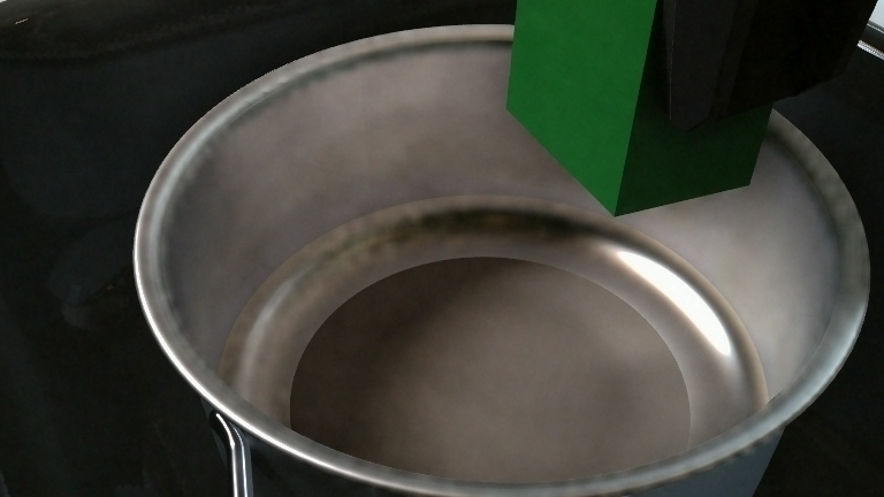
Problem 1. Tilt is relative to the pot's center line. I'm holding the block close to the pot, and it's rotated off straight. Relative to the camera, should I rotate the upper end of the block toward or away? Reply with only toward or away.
toward
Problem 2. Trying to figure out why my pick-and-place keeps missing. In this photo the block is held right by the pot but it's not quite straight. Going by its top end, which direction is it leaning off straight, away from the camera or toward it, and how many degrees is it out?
Away from the camera, 5°
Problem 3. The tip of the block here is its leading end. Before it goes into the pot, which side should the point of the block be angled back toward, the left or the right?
It should be angled back toward the right.
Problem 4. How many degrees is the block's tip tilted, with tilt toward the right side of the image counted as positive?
-3°
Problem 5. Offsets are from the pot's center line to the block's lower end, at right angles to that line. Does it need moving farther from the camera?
No.
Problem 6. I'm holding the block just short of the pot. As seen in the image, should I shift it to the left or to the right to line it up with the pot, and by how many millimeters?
To the left, 20.7 mm
